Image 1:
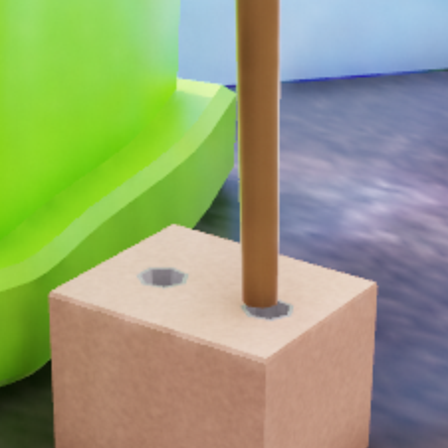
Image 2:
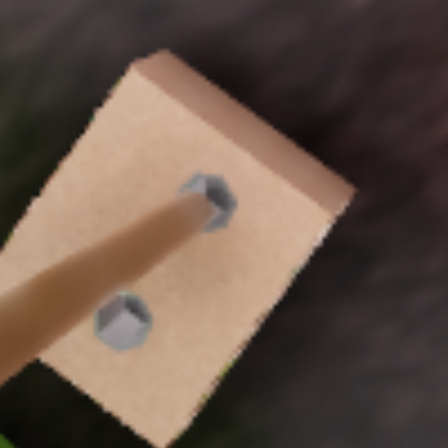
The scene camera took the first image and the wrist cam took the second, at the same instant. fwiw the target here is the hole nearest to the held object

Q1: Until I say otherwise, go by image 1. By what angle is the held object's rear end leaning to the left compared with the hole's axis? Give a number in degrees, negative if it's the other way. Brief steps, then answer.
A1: Leading end at (260, 301)
20 mm back along its center line: (259, 143)
If it were straight, that would be at (264, 147)
The difference has a component of 4.7 px to the left
At about 8.54 px/mm, that's 4.7 / 8.54 = 0.6 mm
Its rear end leans asin(0.6 / 20) = 2° that way, so its leading end points to the right
Answer: +2

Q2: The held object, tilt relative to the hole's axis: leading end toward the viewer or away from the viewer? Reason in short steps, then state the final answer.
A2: If it were straight, the held object would be seen about 65° from end-on
It's seen about 68° from end-on
Its rear end leans 68 - 65 = 3° away from the viewer, so its leading end points toward the viewer
Answer: toward

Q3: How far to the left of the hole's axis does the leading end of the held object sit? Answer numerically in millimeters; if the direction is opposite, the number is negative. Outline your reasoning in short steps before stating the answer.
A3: Leading end at (260, 301), hole at (267, 308)
Gap along the axis ≈ 0.4 mm
Pushed straight in, it lands at (260, 304)
Its miss has a component of 7.3 px to the left
Scale that way ≈ 8.17 px/mm
Offset = 7.3 / 8.17 = 0.9 mm
Answer: +0.9

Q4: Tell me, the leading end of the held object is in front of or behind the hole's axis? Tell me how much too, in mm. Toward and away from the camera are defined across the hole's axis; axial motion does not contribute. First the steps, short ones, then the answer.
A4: Leading end at (260, 301), hole at (267, 308)
Gap along the axis ≈ 0.4 mm
Pushed straight in, it lands at (260, 304)
Its miss has a component of 4.5 px away from the viewer
Scale that way ≈ 3.51 px/mm
Offset = 4.5 / 3.51 = 1.3 mm
Answer: 1.3 mm behind
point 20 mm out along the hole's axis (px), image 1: (271, 154)
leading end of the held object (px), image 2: (192, 210)
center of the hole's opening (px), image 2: (205, 203)
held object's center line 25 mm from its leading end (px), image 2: (138, 246)
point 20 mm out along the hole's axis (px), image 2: (176, 226)
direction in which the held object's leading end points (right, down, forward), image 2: [0.26, 0.00, 0.97]
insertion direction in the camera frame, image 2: [0.20, 0.03, 0.98]
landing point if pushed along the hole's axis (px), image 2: (193, 210)
